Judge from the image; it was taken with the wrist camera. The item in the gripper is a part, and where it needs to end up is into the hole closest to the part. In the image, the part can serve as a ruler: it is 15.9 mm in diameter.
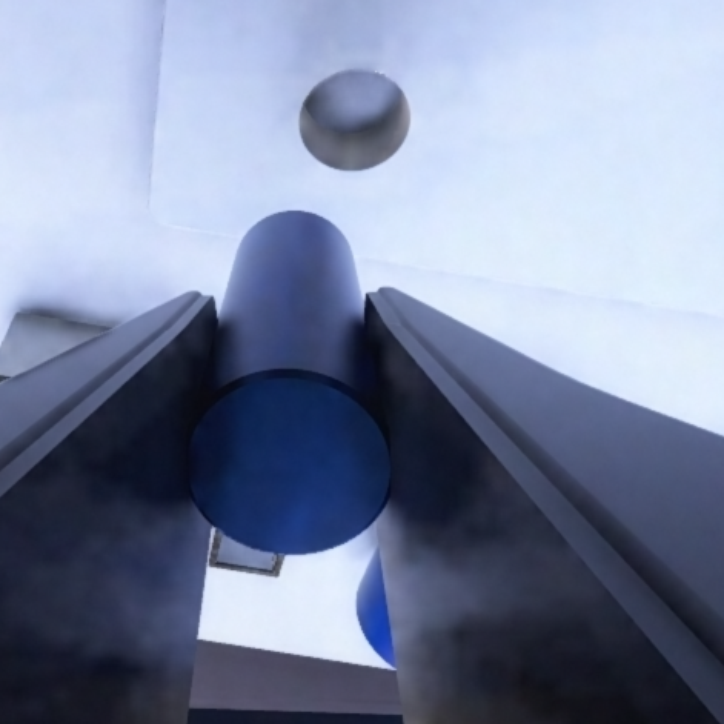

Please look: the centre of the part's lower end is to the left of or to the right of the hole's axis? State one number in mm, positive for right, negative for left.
-9
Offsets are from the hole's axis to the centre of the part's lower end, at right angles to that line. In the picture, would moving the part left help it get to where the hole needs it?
No
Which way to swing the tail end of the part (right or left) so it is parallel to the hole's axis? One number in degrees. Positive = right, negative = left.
-1
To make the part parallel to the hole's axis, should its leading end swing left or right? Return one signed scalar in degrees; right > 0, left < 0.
1
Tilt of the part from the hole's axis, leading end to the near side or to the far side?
far side
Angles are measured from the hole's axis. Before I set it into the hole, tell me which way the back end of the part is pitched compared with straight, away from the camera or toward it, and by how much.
Toward the camera by 18°
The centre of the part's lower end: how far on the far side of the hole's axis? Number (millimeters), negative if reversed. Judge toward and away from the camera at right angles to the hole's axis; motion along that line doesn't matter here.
6
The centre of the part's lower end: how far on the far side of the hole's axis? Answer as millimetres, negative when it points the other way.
6
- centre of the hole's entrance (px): (354, 122)
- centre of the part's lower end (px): (293, 267)
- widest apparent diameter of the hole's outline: 111 px
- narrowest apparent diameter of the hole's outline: 100 px
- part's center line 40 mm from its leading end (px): (289, 408)
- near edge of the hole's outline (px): (354, 69)
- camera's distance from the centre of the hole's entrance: 12.6 cm
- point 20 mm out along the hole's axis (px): (359, 187)
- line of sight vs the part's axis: 17°
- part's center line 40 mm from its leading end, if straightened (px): (284, 520)
